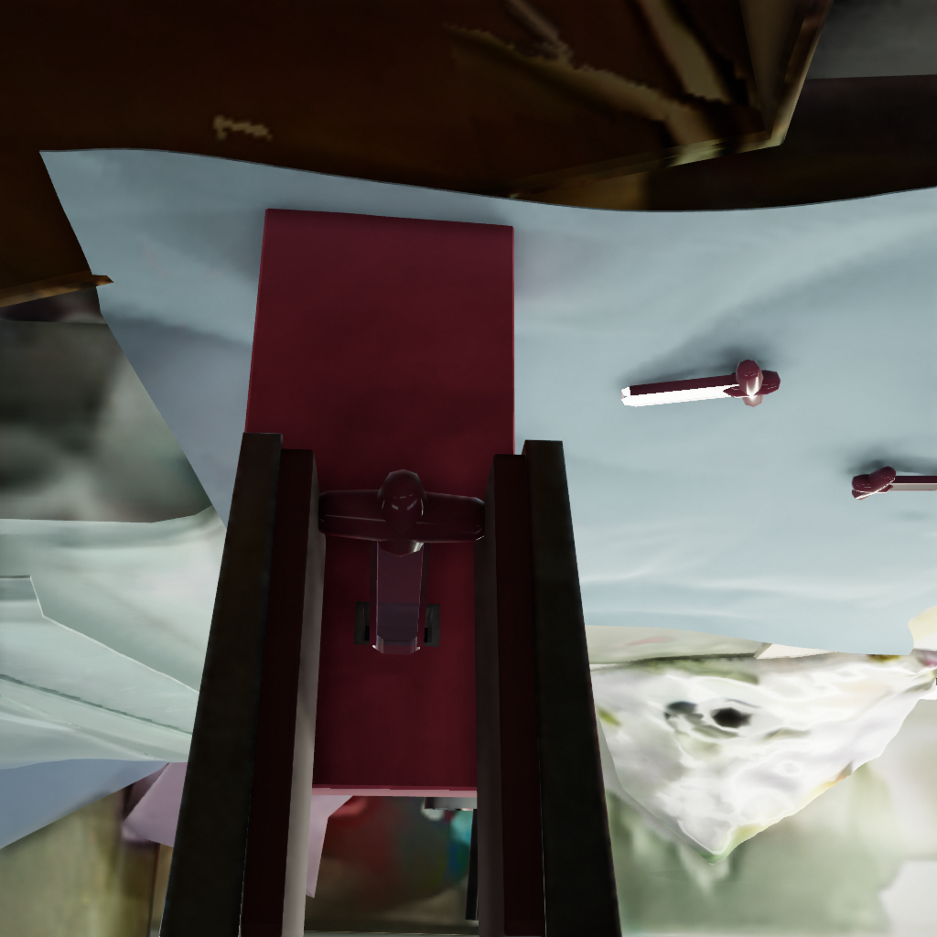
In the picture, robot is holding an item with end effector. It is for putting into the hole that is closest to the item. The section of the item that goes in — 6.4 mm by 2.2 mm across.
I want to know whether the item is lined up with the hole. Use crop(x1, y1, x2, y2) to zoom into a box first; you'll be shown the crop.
crop(260, 520, 530, 790)
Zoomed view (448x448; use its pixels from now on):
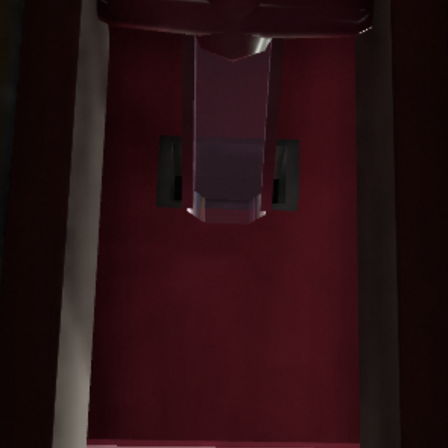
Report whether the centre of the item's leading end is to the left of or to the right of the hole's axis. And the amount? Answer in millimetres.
left, 0.1 mm
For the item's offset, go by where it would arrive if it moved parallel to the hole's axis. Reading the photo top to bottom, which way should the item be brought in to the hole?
Toward the top
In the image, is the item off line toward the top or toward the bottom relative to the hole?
Toward the bottom
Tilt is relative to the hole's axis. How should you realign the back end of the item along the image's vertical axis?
Tilt it down
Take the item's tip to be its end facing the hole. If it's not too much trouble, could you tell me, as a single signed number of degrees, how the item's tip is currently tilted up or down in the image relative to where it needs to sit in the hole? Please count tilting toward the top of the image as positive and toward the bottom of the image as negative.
-21°
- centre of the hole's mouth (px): (228, 172)
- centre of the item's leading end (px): (226, 211)
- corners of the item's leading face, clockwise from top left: (189, 198), (265, 201), (264, 224), (187, 221)
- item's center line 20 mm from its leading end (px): (233, 47)
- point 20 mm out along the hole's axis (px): (233, 112)
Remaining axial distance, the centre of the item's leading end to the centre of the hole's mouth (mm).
Hard to tell when looking along the axis: roughly 0 to 5 mm. A side view would help.
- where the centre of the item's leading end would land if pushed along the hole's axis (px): (226, 215)
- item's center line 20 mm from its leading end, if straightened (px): (231, 156)
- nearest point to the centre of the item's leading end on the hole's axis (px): (228, 168)
